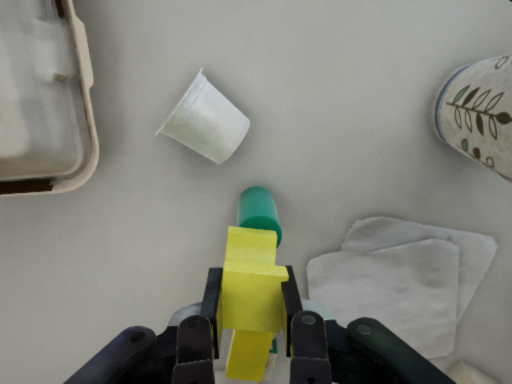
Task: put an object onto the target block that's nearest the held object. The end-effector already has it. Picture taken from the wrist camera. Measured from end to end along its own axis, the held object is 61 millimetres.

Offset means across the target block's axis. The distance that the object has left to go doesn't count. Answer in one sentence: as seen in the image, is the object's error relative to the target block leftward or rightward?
Its error is leftward.

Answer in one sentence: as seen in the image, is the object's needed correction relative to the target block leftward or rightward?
Its needed correction is rightward.

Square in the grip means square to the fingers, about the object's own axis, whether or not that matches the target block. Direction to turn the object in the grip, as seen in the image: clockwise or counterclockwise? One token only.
counterclockwise

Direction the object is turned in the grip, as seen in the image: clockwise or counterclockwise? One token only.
clockwise

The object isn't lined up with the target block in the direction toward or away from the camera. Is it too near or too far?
Too far

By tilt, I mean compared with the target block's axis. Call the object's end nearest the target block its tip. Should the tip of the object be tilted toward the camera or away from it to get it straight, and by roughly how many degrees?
Toward the camera, 5°

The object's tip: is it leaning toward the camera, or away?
away
